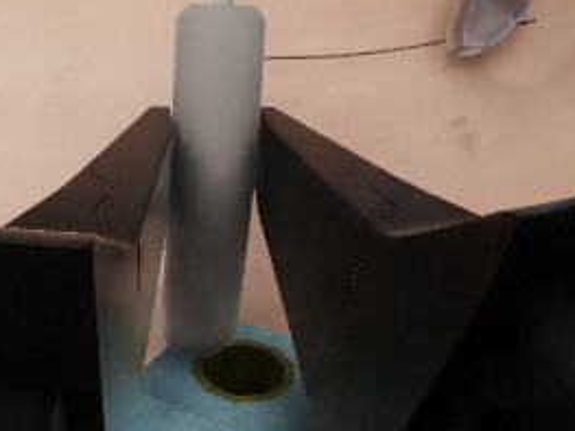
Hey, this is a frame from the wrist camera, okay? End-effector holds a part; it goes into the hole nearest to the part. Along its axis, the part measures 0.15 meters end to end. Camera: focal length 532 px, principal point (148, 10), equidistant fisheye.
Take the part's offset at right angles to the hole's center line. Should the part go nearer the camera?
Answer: Yes
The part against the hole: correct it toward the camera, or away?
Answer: toward the camera
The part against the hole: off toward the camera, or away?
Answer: away
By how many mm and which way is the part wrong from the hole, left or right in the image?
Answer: 10.5 mm left
